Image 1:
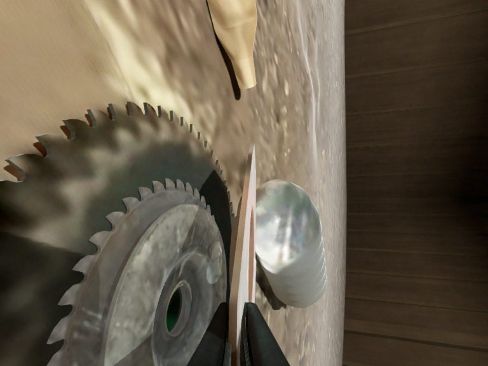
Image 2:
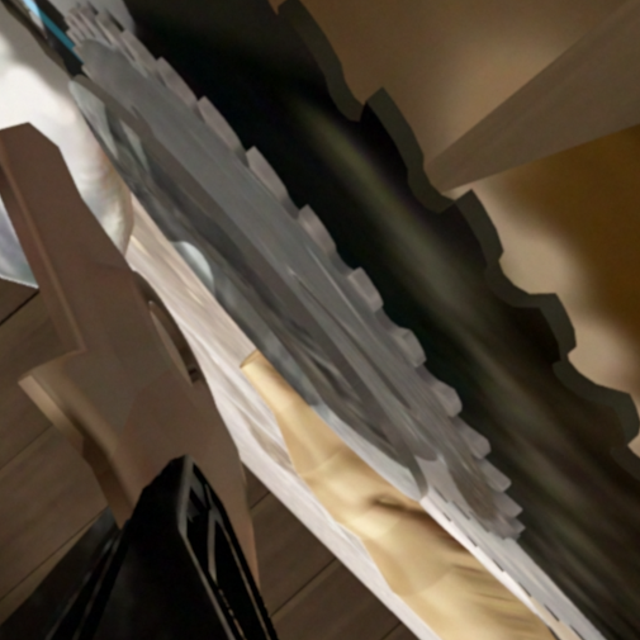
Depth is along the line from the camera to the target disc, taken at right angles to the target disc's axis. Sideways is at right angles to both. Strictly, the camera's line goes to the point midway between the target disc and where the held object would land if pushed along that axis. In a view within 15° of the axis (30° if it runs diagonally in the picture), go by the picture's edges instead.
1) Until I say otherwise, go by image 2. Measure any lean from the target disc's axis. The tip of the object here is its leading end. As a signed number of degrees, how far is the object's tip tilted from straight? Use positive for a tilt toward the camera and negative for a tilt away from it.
+8°
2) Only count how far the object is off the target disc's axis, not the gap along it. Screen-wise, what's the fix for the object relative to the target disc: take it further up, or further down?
Take it further down on the screen.
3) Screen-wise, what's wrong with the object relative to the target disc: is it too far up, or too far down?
It's too far up on the screen.
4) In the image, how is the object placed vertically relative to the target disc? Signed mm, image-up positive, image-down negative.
+4.1 mm
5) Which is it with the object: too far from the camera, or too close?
Too far from the camera, 27.8 mm.
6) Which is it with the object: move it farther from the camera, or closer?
Move it closer to the camera, 27.8 mm.
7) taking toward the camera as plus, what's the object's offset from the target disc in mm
-27.8 mm
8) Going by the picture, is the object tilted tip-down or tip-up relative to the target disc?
tip-down
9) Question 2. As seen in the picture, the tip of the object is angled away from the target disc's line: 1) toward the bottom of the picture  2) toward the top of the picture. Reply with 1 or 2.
1
